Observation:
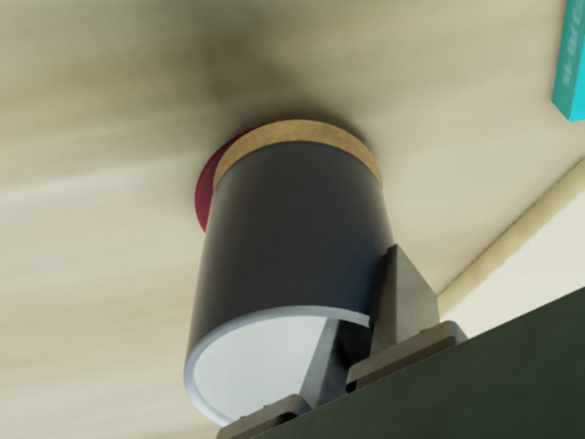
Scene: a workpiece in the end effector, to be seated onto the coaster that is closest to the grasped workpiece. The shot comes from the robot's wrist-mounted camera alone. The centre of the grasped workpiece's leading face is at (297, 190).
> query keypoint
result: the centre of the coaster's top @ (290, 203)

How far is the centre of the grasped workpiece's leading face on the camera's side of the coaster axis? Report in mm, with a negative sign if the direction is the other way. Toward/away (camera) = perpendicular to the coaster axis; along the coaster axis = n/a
11.7
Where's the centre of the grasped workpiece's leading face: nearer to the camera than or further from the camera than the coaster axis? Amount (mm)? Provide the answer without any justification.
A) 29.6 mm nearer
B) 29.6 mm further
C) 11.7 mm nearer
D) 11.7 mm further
C
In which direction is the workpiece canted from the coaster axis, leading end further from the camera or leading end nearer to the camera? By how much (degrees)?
1° further
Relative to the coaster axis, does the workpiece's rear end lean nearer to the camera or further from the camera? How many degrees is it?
1° nearer
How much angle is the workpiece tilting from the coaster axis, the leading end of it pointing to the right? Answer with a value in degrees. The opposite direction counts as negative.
6
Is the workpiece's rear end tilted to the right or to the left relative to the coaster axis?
Left
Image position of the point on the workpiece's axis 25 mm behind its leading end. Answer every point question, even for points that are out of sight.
(298, 227)
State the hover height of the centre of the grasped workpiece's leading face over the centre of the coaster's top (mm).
5.8
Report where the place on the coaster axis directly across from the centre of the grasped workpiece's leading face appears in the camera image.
(291, 211)
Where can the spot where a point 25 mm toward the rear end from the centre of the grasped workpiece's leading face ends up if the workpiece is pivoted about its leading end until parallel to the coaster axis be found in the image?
(304, 227)
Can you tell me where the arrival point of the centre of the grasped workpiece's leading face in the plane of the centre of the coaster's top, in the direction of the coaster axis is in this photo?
(295, 183)
